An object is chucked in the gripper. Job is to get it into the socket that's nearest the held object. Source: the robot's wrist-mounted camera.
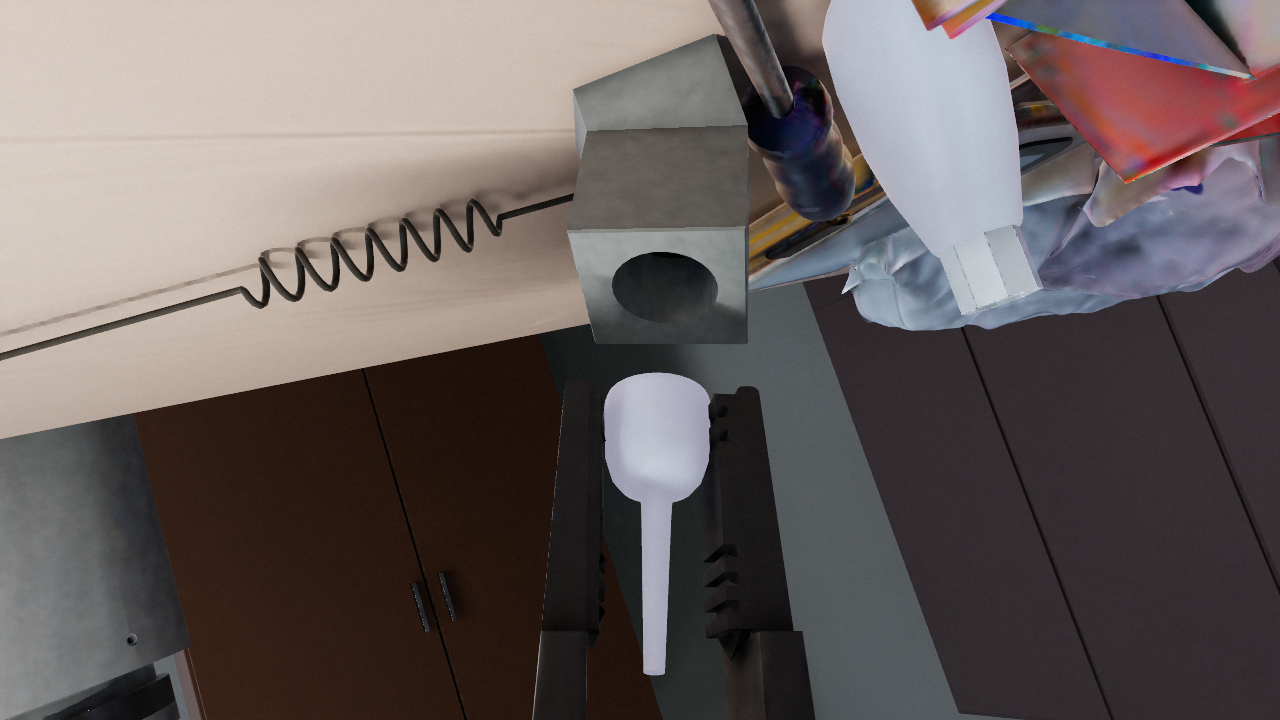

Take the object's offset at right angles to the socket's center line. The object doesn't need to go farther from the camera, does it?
No, it doesn't.

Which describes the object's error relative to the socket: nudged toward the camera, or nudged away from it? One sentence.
It's nudged away from the camera.

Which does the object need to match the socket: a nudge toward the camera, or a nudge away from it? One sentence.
It needs a nudge toward the camera.

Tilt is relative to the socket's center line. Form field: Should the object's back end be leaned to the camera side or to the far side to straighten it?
The back end should be leaned 2° to the camera side.

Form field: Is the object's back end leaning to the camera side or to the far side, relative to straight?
The back end leans 2° to the far side.

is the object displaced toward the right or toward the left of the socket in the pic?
toward the right

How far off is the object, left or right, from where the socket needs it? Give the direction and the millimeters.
0.6 mm right

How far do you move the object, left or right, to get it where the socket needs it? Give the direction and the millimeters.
0.6 mm left

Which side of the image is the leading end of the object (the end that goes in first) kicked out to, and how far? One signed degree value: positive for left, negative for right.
4°

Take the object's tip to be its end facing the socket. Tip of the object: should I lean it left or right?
Right.
